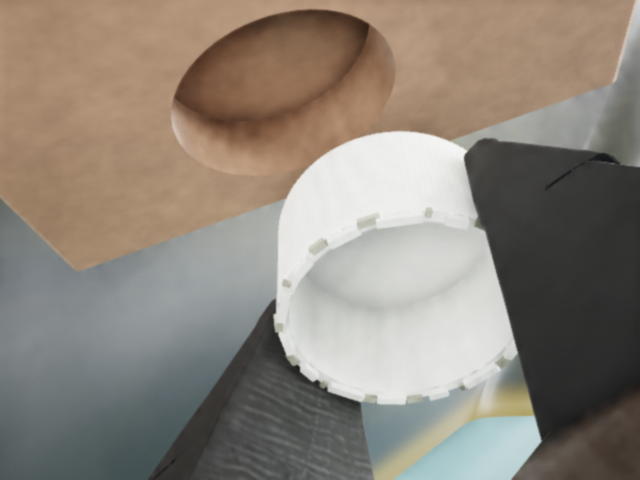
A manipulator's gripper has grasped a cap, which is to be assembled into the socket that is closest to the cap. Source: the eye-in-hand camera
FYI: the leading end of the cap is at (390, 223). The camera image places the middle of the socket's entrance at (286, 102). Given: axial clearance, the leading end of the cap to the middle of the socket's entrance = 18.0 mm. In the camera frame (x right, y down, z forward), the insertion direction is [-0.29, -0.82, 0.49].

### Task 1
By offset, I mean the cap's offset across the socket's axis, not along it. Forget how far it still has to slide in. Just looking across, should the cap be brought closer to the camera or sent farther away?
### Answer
closer
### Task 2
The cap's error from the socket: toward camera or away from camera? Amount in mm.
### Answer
Away from camera, 9.4 mm.
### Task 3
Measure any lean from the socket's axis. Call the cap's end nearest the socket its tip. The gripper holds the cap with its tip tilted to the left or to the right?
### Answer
The tip is tilted to the right.
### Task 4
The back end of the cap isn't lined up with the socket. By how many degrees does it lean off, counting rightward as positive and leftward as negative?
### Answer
-8.2°
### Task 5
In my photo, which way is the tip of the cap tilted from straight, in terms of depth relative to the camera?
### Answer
Away from the camera
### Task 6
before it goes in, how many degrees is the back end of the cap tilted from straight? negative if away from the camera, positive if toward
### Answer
+23.1°
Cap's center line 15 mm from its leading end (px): (404, 300)
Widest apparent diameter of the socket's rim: 232 px
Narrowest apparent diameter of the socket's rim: 154 px
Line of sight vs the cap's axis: 38.3°
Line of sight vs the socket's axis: 49.7°
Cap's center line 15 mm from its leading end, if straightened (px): (430, 321)
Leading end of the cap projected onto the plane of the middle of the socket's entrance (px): (348, 123)
